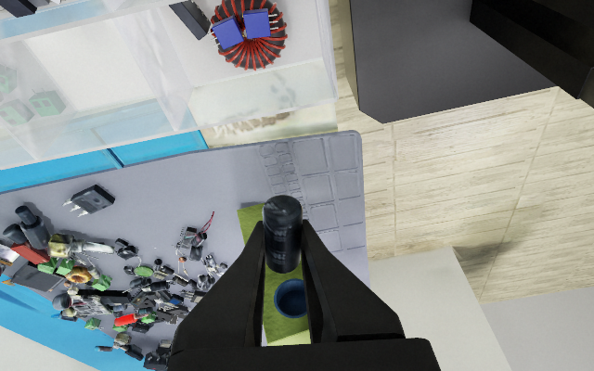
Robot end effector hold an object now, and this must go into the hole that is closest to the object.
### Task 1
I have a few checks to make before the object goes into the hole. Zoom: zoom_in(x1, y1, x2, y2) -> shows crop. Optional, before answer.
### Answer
zoom_in(160, 160, 340, 340)
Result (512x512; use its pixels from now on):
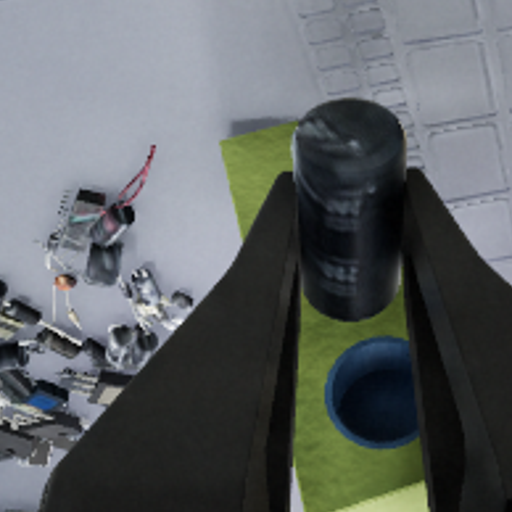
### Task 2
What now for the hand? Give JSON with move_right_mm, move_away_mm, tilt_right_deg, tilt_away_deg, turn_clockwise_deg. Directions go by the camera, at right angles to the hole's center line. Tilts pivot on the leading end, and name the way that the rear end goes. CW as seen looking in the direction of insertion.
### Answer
{"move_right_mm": 3.3, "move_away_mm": -14.4, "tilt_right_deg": -5, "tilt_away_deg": -5, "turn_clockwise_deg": 0}
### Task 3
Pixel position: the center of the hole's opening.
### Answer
[383, 390]
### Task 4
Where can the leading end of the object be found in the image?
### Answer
[350, 284]
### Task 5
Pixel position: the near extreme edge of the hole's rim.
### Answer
[391, 441]
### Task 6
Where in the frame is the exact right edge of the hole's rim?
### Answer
[435, 381]
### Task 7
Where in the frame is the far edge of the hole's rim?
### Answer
[376, 342]
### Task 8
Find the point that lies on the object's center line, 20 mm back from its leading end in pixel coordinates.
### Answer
[349, 215]
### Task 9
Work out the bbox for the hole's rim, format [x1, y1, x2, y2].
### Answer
[331, 341, 435, 442]
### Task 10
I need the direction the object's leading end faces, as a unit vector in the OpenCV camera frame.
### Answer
[-0.02, 0.77, 0.63]
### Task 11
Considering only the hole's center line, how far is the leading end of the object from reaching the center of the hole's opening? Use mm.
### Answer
15.7 mm
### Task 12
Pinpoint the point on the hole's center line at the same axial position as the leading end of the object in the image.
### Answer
[378, 350]
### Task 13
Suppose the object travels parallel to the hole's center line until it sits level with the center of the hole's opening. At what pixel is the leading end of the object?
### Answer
[357, 326]
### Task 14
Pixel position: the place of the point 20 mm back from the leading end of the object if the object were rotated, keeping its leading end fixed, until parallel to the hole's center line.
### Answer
[341, 223]
